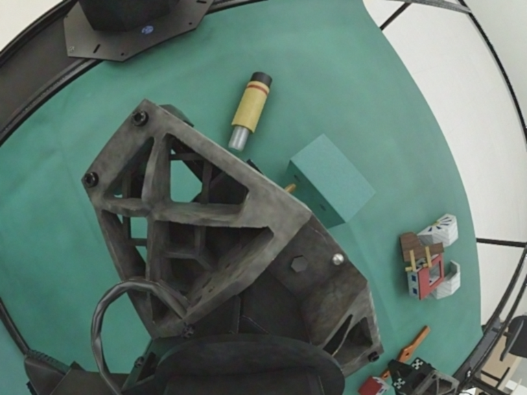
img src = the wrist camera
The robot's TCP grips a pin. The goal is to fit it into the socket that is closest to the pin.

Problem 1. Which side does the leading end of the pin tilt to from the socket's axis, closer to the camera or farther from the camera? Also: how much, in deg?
Hard to tell from this view: somewhere between 27° closer and 5° farther. I'd look again from closer, or from another side.

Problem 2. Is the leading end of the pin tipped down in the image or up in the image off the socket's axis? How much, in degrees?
Can't tell exactly from this view: somewhere between 26° up and 3° down. I'd look again from closer, or from another side.

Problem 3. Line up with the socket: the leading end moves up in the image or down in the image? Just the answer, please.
up

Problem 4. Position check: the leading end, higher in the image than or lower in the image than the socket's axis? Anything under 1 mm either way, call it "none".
lower

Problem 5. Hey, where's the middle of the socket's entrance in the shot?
(297, 178)

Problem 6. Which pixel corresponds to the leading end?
(294, 185)

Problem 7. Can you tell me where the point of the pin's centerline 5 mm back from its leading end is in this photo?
(289, 189)

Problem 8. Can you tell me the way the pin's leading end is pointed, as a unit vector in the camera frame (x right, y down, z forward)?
[0.76, -0.65, -0.07]

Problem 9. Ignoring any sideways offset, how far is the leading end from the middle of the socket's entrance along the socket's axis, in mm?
5 mm

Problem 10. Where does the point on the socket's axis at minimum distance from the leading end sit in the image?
(292, 182)

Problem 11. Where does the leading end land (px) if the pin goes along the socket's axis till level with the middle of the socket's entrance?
(299, 181)

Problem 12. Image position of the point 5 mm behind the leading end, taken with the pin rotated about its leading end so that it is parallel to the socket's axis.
(290, 189)
